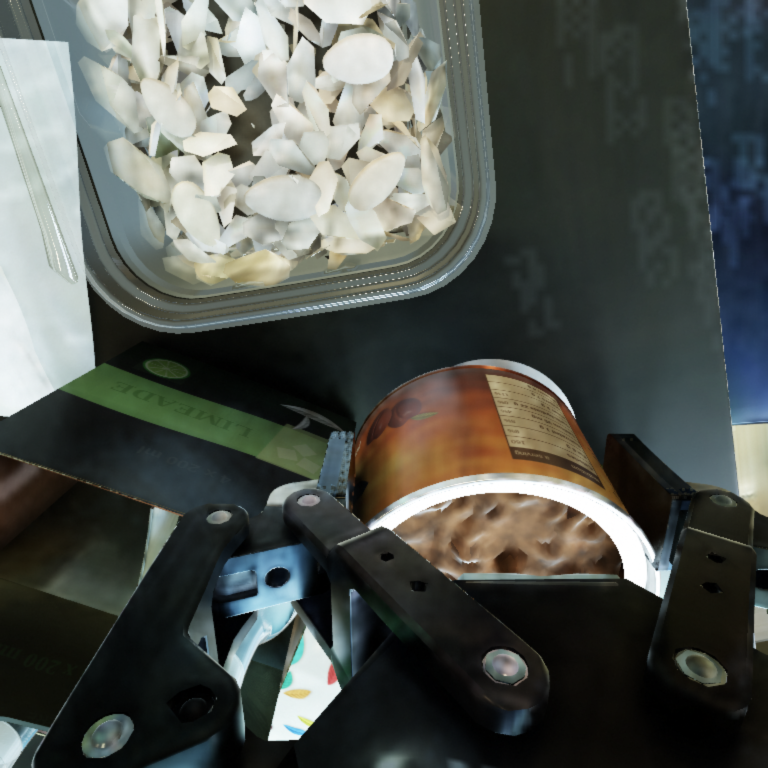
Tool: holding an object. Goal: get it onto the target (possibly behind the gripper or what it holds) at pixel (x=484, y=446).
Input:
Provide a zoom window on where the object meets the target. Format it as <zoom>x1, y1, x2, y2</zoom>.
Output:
<zoom>330, 300, 710, 680</zoom>
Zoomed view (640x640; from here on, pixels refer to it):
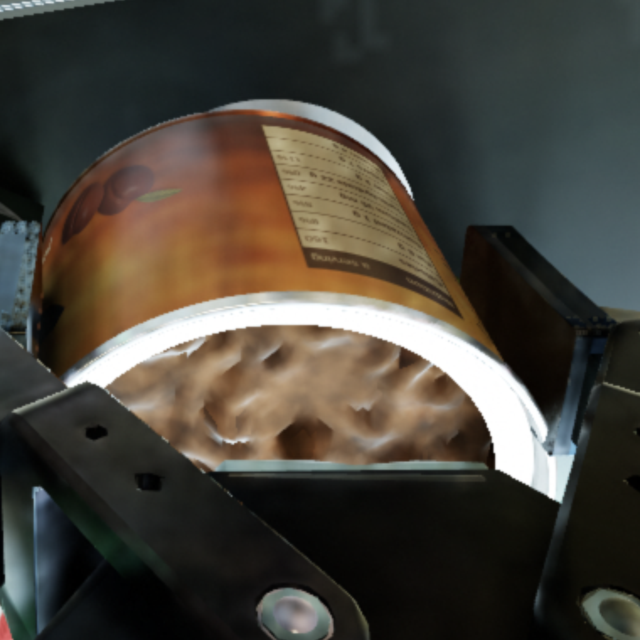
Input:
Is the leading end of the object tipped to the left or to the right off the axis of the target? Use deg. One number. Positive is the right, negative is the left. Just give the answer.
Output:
3
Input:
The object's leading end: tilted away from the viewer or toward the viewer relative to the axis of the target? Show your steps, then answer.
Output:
Leading end at x=229, y=282
30 mm back along its center line: x=247, y=378
If it were straight, that would be at x=249, y=361
The difference has a component of 17.4 px away from the viewer
At about 4.51 px/mm, that's 17.4 / 4.51 = 3.9 mm
Its tail end leans asin(3.9 / 30) = 7° that way, so its leading end points toward the viewer
So: Toward
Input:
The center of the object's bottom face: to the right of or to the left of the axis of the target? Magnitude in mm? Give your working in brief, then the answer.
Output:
Leading end at x=229, y=282, target at x=260, y=246
Gap along the axis ≈ 12.5 mm
Pushed straight on, it lands at x=222, y=256
Its miss has a component of 39.8 px to the left
Scale that way ≈ 4.34 px/mm
Offset = 39.8 / 4.34 = 9.2 mm
So: Left, 9.2 mm
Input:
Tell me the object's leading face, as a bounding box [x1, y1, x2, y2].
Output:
[37, 110, 426, 423]
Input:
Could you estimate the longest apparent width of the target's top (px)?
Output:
311 px
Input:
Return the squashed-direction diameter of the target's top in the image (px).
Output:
272 px
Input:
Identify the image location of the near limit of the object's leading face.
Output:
x=174, y=118
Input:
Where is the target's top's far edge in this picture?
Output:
x=298, y=372
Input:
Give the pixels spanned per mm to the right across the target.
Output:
4.4
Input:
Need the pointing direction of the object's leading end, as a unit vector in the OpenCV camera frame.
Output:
[0.02, -0.47, 0.88]
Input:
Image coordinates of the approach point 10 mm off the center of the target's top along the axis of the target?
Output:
x=268, y=267
